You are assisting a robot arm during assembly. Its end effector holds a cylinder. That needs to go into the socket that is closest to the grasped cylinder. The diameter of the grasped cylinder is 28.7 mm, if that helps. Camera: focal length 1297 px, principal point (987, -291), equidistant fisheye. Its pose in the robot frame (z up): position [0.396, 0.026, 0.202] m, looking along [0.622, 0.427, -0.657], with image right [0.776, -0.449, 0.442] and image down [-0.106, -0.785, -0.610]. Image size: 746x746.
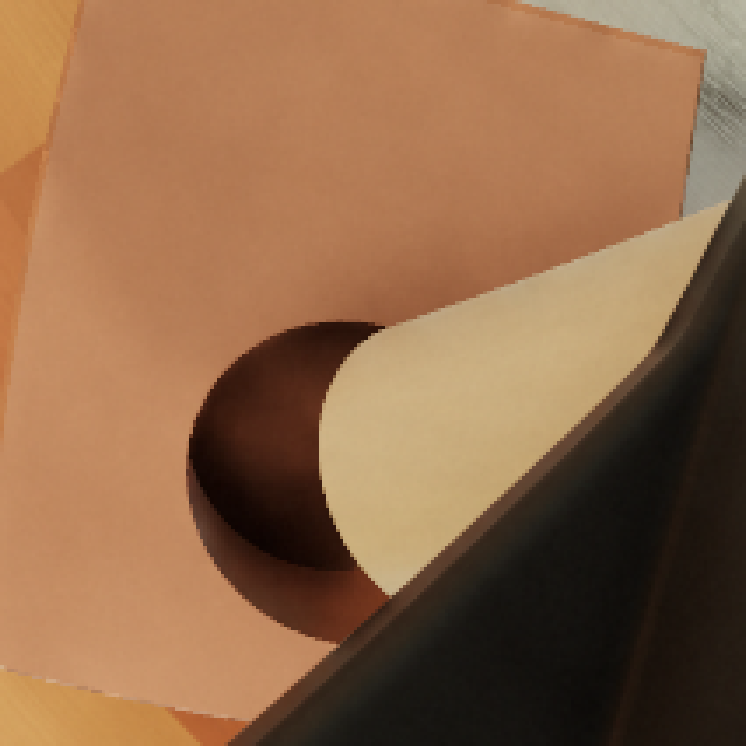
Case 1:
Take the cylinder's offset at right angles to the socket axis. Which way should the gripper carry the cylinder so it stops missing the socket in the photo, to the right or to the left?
It should carry it to the left.
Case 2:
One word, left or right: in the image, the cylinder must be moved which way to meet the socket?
left
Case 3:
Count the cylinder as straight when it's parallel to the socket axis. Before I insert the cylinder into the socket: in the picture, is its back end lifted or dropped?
Lifted
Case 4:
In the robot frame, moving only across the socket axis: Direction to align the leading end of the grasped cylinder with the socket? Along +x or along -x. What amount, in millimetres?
-x, 8.2 mm
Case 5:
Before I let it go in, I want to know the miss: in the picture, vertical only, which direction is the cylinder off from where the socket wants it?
Up
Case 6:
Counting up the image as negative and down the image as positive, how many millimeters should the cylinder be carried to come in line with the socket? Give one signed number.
+3.9 mm
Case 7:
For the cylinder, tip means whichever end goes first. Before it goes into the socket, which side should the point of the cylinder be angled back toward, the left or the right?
It should be angled back toward the right.
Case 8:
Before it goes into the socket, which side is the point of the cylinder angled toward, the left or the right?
It's angled toward the left.
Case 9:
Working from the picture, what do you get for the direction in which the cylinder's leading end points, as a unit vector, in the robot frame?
[-0.53, 0.11, -0.84]
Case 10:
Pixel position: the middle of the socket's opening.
(357, 488)
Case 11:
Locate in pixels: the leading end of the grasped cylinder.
(451, 474)
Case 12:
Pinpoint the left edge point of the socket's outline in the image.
(185, 471)
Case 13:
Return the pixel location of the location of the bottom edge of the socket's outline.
(360, 646)
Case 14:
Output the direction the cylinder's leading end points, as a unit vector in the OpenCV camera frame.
[-0.84, 0.48, 0.27]
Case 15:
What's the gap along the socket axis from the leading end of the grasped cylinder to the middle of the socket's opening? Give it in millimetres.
Unclear when looking along the axis: probably 0 to 15 mm. A side view would help.
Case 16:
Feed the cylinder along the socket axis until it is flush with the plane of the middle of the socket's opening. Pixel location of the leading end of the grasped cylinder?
(431, 453)
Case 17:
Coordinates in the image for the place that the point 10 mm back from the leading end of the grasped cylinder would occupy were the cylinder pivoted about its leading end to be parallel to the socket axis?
(475, 498)
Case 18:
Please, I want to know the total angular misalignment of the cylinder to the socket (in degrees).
34 deg
